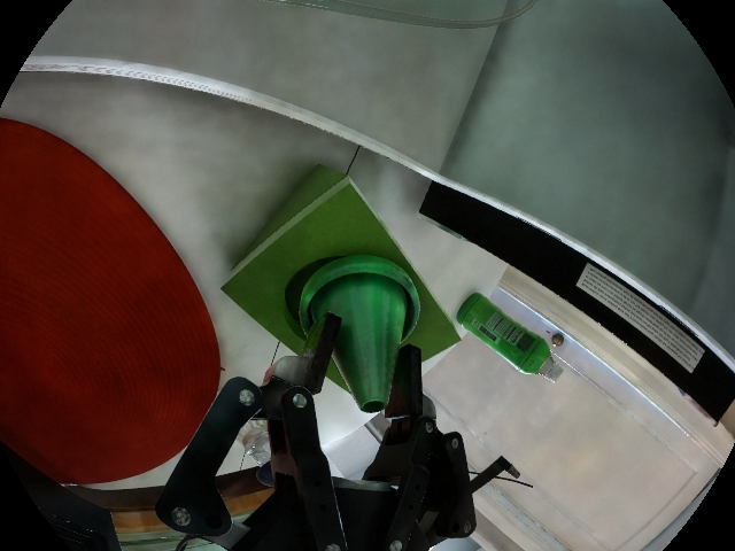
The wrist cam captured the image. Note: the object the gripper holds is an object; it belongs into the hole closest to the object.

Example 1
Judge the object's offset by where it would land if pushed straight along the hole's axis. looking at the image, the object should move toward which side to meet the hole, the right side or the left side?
the left side
